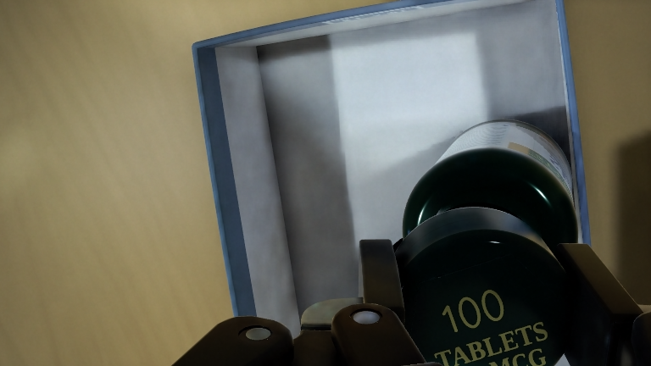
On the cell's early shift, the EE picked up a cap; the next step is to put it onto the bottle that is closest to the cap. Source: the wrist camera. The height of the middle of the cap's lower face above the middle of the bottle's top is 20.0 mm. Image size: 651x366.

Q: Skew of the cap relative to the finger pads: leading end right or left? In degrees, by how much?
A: Right, 1°
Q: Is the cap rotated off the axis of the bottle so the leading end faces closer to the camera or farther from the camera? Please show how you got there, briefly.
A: Leading end at (470, 285)
10 mm back along its center line: (476, 304)
If it were straight, that would be at (465, 300)
The difference has a component of 1.1 px farther from the camera
At about 4.22 px/mm, that's 1.1 / 4.22 = 0.3 mm
Its rear end leans asin(0.3 / 10) = 2° that way, so its leading end points closer to the camera
Answer: Closer
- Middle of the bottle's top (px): (478, 260)
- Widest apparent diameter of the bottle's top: 122 px
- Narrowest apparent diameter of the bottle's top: 113 px
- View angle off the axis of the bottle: 18°
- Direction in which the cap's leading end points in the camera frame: [0.04, -0.29, 0.96]
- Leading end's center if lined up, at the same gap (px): (470, 285)
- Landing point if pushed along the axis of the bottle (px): (478, 260)
